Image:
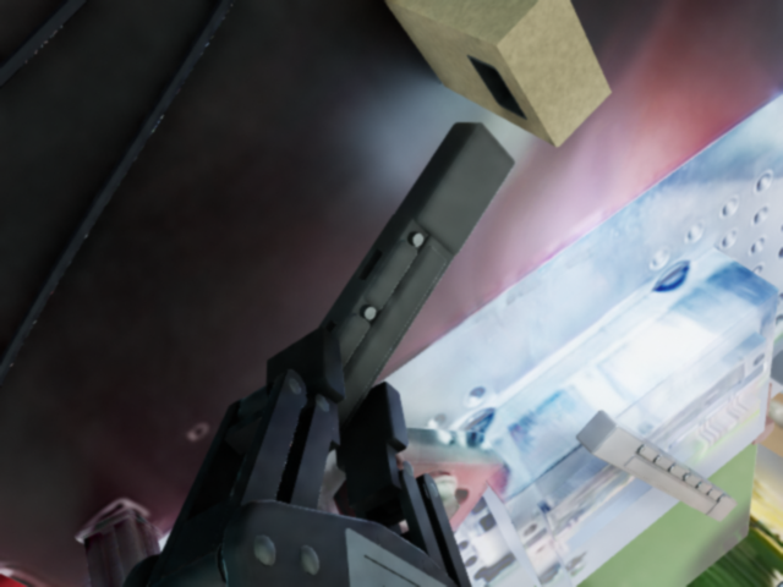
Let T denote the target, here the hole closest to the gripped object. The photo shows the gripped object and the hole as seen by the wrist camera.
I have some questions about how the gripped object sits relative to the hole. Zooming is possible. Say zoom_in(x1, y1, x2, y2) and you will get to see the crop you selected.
zoom_in(270, 0, 690, 420)
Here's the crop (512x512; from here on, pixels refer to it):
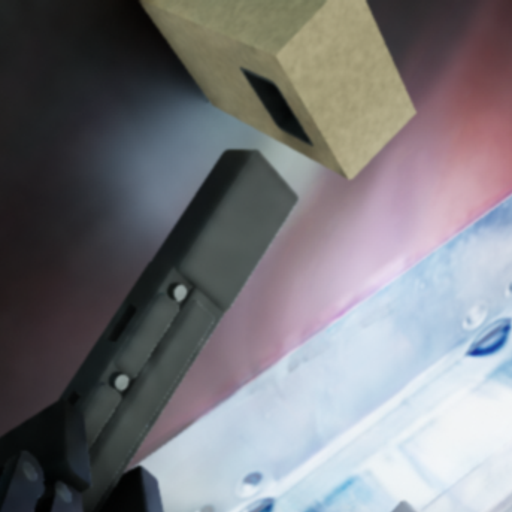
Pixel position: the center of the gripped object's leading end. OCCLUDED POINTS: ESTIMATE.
(263, 172)
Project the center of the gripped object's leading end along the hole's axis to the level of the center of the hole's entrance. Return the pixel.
(298, 136)
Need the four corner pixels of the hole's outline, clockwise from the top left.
(242, 69), (275, 85), (311, 143), (278, 126)
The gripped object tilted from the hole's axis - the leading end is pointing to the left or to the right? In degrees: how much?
10° left
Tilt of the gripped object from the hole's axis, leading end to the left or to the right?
Left
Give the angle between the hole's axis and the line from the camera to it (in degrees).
75
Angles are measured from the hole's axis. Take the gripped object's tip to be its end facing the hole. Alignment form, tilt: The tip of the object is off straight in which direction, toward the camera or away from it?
The tip is off straight by 13° away from the camera.
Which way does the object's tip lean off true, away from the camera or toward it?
Away
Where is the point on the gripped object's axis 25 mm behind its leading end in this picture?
(206, 260)
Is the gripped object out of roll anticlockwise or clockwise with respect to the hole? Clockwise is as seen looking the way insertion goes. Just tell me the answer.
Anticlockwise
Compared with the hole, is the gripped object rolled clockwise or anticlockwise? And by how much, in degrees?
10° anticlockwise
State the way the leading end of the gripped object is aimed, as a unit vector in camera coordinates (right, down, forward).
[0.54, -0.83, 0.14]
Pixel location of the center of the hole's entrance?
(276, 107)
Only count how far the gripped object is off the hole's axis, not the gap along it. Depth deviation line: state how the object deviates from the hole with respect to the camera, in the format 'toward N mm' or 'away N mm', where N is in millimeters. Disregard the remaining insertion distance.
away 4 mm
